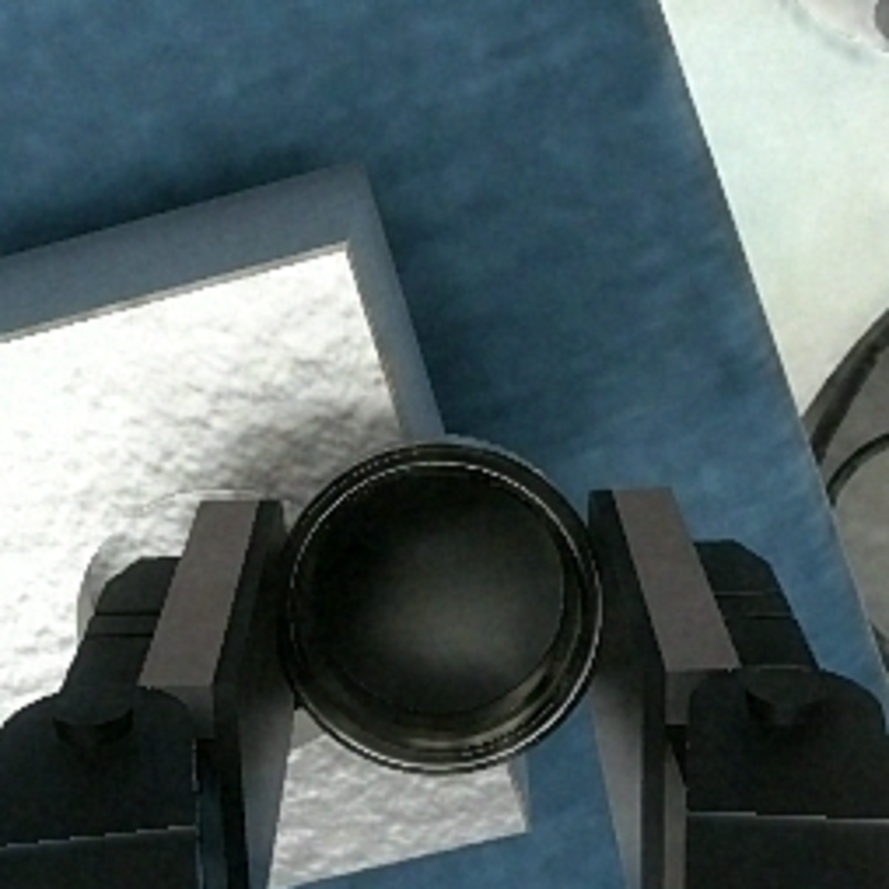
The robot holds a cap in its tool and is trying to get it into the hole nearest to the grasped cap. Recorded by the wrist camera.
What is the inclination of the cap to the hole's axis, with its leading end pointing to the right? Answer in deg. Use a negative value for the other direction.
+2

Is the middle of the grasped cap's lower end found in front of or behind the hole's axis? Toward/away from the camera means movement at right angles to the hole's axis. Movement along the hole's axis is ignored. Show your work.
Leading end at x=439, y=583, hole at x=229, y=628
Gap along the axis ≈ 5.7 mm
Pushed straight in, it lands at x=439, y=554
Its miss has a component of 97.3 px toward the viewer
Scale that way ≈ 9.72 px/mm
Offset = 97.3 / 9.72 = 10.0 mm
=> In front

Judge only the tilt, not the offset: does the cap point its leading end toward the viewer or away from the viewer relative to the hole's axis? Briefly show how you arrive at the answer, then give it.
Leading end at x=439, y=583
10 mm back along its center line: x=439, y=607
If it were straight, that would be at x=439, y=639
The difference has a component of 29.6 px toward the viewer
At about 10.74 px/mm, that's 29.6 / 10.74 = 2.8 mm
Its tail end leans asin(2.8 / 10) = 16° that way, so its leading end points away from the viewer
=> Away

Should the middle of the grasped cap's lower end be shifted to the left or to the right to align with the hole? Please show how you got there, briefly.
Leading end at x=439, y=583, hole at x=229, y=628
Gap along the axis ≈ 5.7 mm
Pushed straight in, it lands at x=439, y=554
Its miss has a component of 199.5 px to the right
Scale that way ≈ 10.94 px/mm
Offset = 199.5 / 10.94 = 18.2 mm
=> Left

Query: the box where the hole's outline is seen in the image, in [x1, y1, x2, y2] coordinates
[76, 489, 382, 759]

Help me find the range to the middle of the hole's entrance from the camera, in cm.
17.0 cm

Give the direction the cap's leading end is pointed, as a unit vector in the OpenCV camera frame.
[0.00, -0.09, 1.00]

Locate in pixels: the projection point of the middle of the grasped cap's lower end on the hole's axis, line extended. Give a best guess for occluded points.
x=222, y=659
